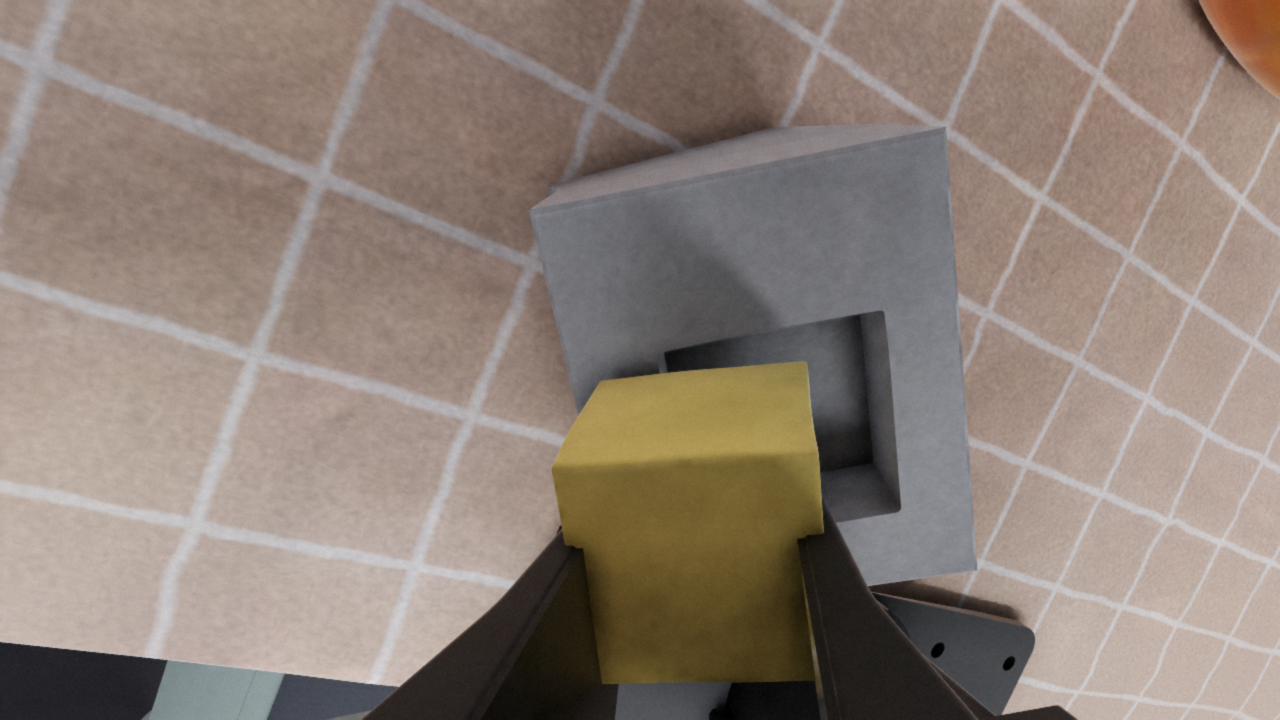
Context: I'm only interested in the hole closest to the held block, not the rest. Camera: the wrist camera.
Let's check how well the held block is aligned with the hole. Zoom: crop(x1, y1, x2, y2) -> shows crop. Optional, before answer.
crop(320, 10, 1030, 720)
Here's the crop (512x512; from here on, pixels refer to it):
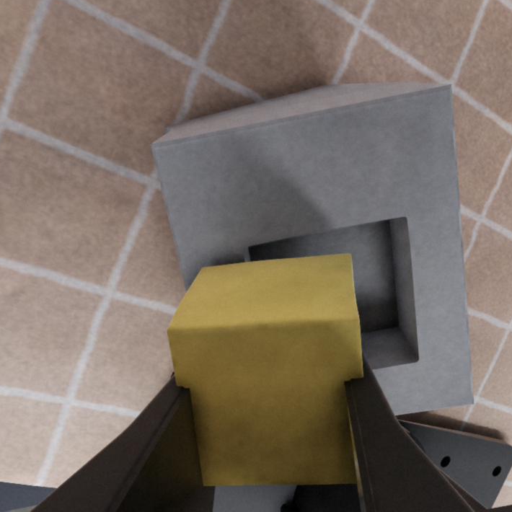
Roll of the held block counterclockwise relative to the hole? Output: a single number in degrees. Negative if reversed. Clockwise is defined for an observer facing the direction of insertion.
-4
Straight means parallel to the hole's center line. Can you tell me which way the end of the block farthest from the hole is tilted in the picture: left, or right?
Left
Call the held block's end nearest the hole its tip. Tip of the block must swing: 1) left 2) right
1
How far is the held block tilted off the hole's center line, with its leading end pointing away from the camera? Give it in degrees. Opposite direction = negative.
+2
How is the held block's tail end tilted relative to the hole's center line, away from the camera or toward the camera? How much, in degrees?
toward, 2 degrees
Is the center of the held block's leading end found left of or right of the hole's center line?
left
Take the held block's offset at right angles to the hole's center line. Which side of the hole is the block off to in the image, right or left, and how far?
Left, 14 mm
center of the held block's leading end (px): (281,328)
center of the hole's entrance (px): (334,306)
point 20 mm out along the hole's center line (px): (348,344)
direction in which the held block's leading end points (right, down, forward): [0.13, -0.30, 0.95]
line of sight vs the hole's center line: 25 degrees
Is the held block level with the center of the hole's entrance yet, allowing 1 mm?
no
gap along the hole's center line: 6 mm
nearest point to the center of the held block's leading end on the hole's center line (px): (338,317)
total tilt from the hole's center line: 5 degrees
